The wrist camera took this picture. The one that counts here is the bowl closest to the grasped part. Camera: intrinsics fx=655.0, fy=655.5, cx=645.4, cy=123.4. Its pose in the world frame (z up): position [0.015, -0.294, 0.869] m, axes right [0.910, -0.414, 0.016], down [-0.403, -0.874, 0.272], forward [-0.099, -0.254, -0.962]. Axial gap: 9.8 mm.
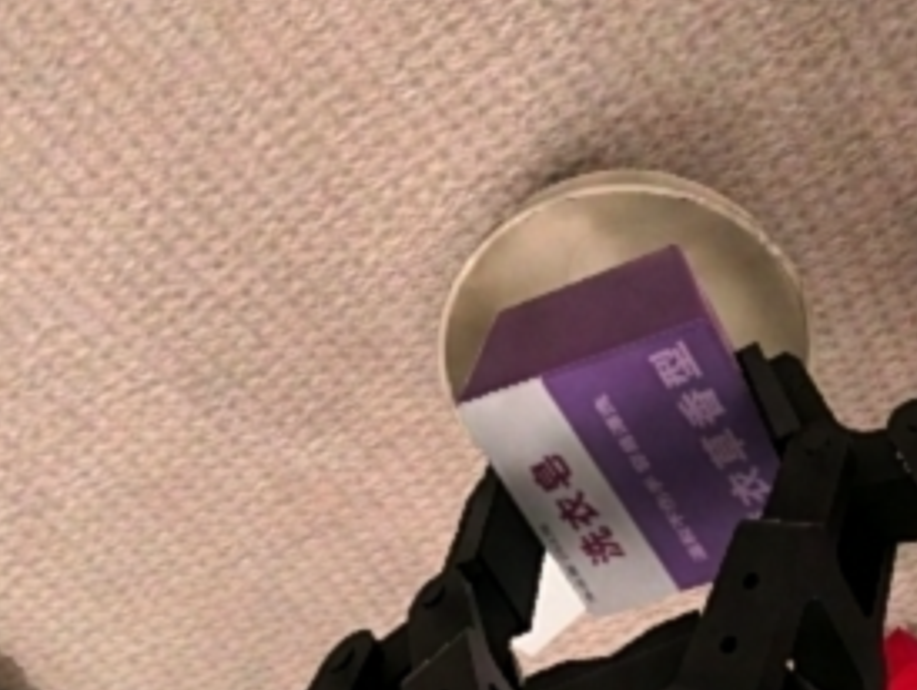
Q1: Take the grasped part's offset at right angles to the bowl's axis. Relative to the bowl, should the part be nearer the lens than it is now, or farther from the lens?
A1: Farther

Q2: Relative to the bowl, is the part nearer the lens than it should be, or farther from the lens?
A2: Nearer

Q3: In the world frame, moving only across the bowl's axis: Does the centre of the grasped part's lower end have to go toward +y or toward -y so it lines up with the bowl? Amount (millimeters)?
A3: -y, 2.7 mm

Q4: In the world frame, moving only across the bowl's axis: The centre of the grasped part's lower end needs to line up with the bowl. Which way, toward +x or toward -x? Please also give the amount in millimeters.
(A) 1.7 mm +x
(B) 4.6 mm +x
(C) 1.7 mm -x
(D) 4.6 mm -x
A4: D

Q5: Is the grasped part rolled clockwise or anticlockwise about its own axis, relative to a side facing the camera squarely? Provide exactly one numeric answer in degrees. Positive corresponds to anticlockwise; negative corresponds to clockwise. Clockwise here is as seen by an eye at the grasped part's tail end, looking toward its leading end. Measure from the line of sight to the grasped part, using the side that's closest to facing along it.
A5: 29

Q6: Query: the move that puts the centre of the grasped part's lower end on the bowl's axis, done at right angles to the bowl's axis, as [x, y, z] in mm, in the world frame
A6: [-4.6, -2.7, 0.0]

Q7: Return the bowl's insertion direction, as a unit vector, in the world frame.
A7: [0.00, 0.00, -1.00]

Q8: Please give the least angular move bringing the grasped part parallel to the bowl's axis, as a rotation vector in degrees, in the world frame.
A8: [1, 2, 0]

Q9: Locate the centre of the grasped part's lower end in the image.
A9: (637, 369)

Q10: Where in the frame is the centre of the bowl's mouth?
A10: (627, 362)

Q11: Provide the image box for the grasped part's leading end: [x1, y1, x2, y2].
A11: [493, 232, 774, 490]

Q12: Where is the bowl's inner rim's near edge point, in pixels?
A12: (628, 191)

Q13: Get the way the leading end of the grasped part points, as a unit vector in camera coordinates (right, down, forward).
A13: [0.02, -0.27, 0.96]

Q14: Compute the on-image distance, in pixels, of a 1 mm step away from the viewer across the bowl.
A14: 2.7

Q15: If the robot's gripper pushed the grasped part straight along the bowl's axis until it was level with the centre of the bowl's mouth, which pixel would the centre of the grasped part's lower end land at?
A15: (637, 349)
